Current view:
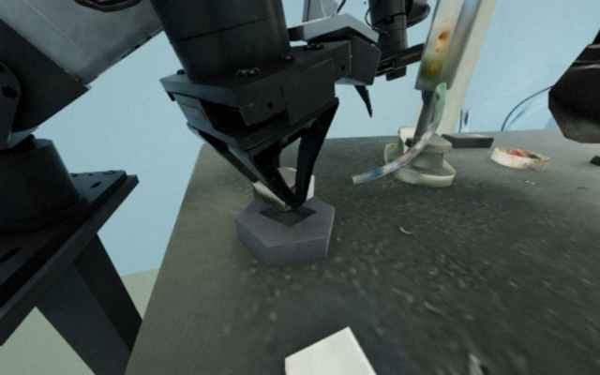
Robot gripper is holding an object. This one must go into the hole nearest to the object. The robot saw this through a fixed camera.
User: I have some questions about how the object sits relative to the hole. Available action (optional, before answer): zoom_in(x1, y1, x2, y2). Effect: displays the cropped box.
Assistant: zoom_in(220, 130, 350, 260)
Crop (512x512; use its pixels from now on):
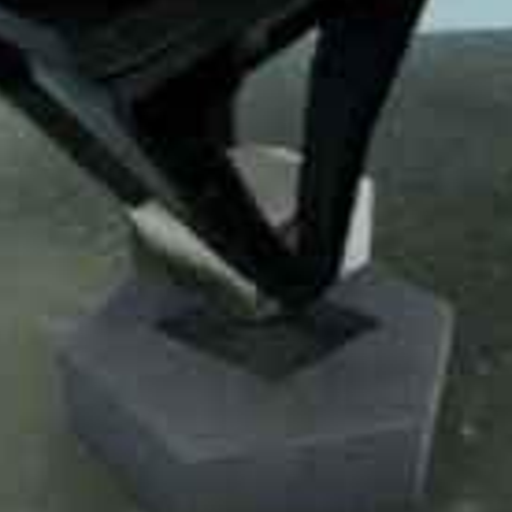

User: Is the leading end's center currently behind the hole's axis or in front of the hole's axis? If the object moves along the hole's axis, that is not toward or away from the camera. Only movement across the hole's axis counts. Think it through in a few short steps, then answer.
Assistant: Leading end at (252, 265), hole at (267, 324)
Gap along the axis ≈ 19.5 mm
Pushed straight in, it lands at (252, 338)
Its miss has a component of 14.7 px toward the viewer
Scale that way ≈ 2.4 px/mm
Offset = 14.7 / 2.4 = 6.1 mm
Answer: in front

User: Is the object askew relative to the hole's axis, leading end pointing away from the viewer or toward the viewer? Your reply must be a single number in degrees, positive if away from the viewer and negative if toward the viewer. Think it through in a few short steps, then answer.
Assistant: Leading end at (252, 265)
20 mm back along its center line: (250, 184)
If it were straight, that would be at (252, 182)
The difference has a component of 1.9 px toward the viewer
At about 1.91 px/mm, that's 1.9 / 1.91 = 1.0 mm
Its upper end leans asin(1.0 / 20) = 3° that way, so its leading end points away from the viewer
Answer: 3

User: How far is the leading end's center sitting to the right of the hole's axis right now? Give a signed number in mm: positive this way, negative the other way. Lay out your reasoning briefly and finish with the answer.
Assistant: Leading end at (252, 265), hole at (267, 324)
Gap along the axis ≈ 19.5 mm
Pushed straight in, it lands at (252, 338)
Its miss has a component of 14.8 px to the left
Scale that way ≈ 4.25 px/mm
Offset = 14.8 / 4.25 = 3.5 mm
Answer: -3.5

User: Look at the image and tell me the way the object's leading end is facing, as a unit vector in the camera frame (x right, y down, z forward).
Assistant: [-0.02, 0.87, 0.49]
